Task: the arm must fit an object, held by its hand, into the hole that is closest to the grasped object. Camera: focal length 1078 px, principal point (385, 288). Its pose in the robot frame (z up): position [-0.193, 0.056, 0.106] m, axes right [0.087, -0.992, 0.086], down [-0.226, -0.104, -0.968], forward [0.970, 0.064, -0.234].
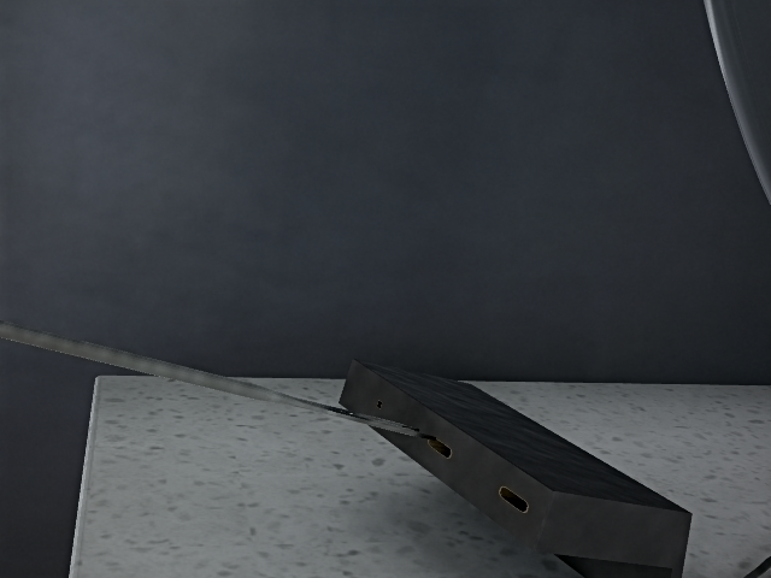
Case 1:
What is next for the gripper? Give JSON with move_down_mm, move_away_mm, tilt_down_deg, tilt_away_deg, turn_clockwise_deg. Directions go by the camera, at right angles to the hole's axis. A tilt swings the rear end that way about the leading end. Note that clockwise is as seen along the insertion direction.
{"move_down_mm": 1.9, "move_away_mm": -2.0, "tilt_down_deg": 3, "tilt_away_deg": 2, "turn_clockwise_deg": 6}

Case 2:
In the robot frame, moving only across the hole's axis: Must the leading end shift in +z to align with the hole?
No

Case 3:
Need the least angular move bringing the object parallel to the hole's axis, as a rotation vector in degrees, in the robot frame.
[-3, -2, -1]

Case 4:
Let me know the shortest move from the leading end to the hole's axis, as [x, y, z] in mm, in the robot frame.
[-2.2, -1.0, -1.3]

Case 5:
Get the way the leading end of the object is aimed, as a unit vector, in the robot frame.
[0.53, -0.79, -0.32]
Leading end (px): (426, 434)
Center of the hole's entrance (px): (439, 447)
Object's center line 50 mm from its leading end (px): (198, 377)
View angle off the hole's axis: 54°
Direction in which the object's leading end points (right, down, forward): [0.80, 0.27, 0.54]
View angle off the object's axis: 53°
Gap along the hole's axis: 2.2 mm
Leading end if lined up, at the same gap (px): (430, 445)
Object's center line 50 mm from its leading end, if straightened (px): (191, 391)
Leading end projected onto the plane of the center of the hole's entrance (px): (435, 436)
